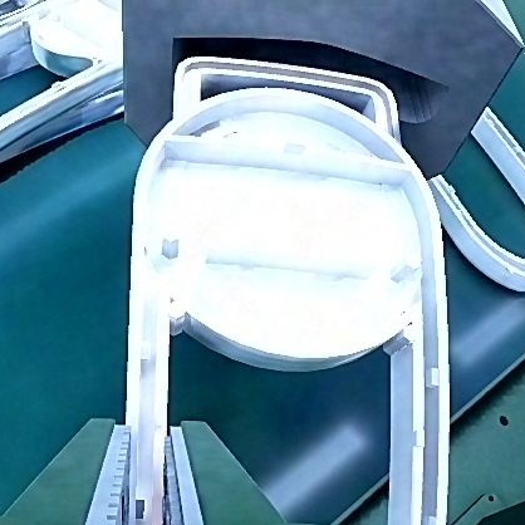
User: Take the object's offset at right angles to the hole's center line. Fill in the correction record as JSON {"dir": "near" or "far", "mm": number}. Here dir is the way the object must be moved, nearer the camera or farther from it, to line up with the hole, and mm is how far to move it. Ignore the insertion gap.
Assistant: {"dir": "far", "mm": 2.9}

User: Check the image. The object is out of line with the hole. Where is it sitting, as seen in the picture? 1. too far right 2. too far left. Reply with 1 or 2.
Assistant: 2

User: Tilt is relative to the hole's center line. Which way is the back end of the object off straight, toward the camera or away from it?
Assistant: Away from the camera, by 12.4°.

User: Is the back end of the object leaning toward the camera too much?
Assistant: No
